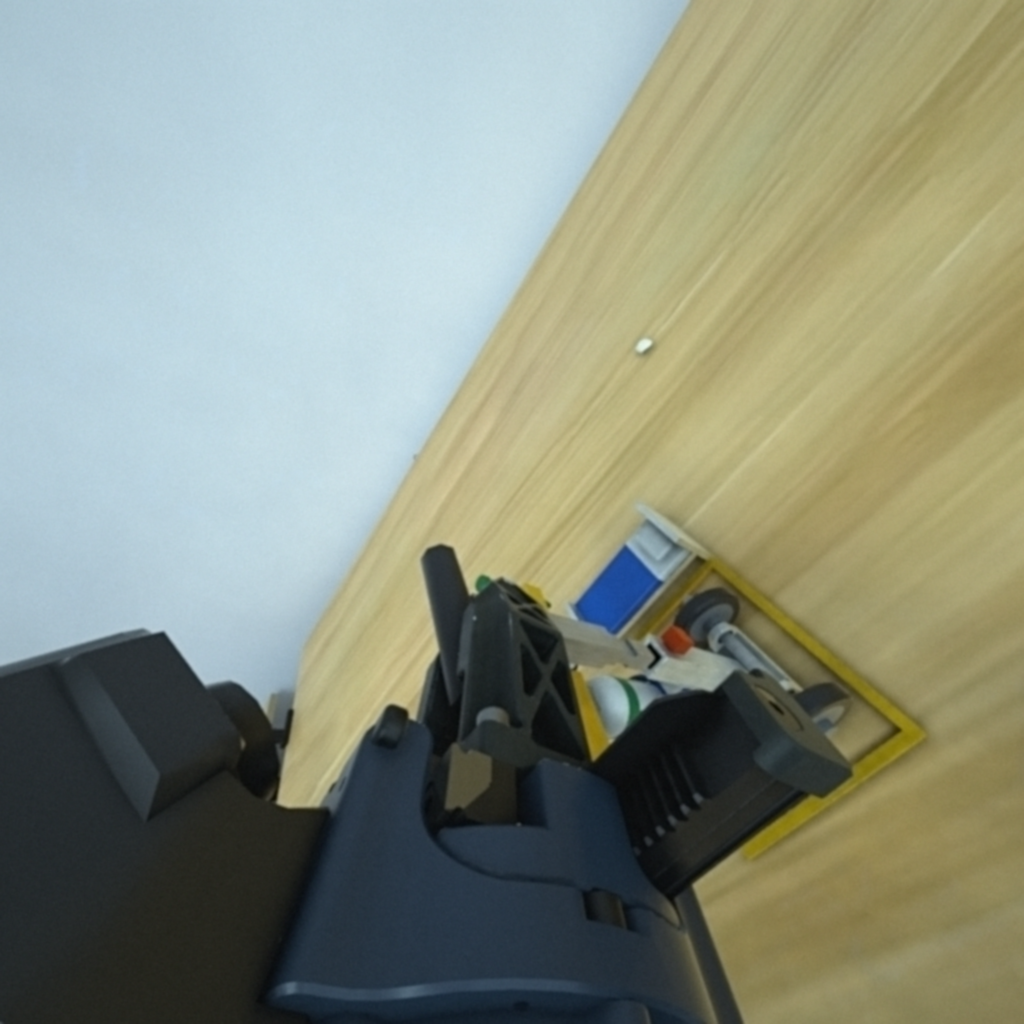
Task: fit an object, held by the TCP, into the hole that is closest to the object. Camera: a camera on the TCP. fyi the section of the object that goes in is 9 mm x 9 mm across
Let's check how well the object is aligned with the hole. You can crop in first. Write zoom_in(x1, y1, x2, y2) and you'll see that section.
zoom_in(580, 590, 720, 730)
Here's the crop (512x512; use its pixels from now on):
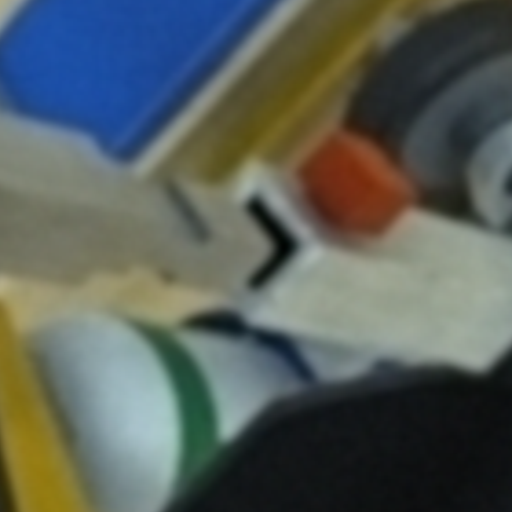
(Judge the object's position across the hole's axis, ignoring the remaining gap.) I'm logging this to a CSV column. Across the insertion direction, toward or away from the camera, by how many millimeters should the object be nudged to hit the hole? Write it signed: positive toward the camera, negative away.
-8.1
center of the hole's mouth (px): (249, 240)
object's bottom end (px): (244, 246)
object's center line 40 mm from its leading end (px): (27, 198)
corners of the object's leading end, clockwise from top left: (244, 203), (280, 249), (243, 289), (208, 242)
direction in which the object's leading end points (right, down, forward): [0.78, 0.33, 0.52]
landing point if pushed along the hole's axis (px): (303, 260)
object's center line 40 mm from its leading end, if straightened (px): (29, 192)
